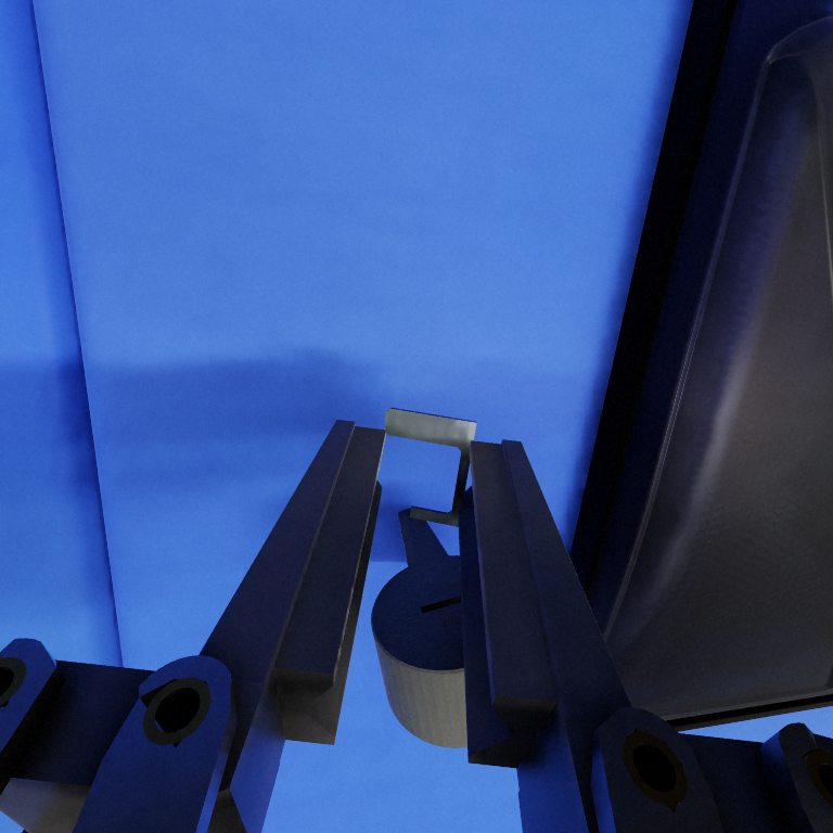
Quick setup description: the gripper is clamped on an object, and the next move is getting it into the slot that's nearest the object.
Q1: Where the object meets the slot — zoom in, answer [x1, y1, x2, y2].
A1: [290, 350, 610, 670]
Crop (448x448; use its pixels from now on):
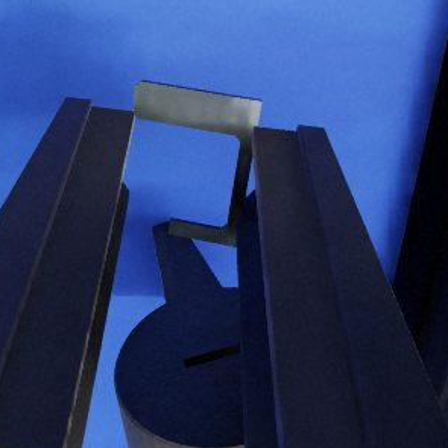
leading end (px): [202, 239]
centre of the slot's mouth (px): [219, 353]
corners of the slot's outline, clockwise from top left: [182, 359], [251, 339], [255, 348], [185, 368]
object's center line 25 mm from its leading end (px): [221, 116]

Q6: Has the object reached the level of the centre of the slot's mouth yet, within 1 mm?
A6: no
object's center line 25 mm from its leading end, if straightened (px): [183, 114]
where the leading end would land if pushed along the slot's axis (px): [219, 348]
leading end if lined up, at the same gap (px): [202, 243]

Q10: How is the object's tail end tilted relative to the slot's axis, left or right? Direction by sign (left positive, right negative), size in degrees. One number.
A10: -14.8

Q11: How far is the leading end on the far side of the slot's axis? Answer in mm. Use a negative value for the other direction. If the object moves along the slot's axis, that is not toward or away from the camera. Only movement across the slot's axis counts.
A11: 2

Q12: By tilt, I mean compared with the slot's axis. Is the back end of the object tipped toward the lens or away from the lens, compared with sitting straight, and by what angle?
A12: Toward the lens, 2.7°

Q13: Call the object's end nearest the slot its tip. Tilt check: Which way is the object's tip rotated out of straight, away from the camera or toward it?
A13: The tip is rotated 2.7° away from the camera.

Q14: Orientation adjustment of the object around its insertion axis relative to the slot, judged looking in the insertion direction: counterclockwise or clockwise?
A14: counterclockwise

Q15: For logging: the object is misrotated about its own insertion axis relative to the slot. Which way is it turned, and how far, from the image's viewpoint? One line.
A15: clockwise 22.9 degrees

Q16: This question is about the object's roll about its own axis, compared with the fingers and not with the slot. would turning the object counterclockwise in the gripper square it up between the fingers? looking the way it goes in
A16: yes

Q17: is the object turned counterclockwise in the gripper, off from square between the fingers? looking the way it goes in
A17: no
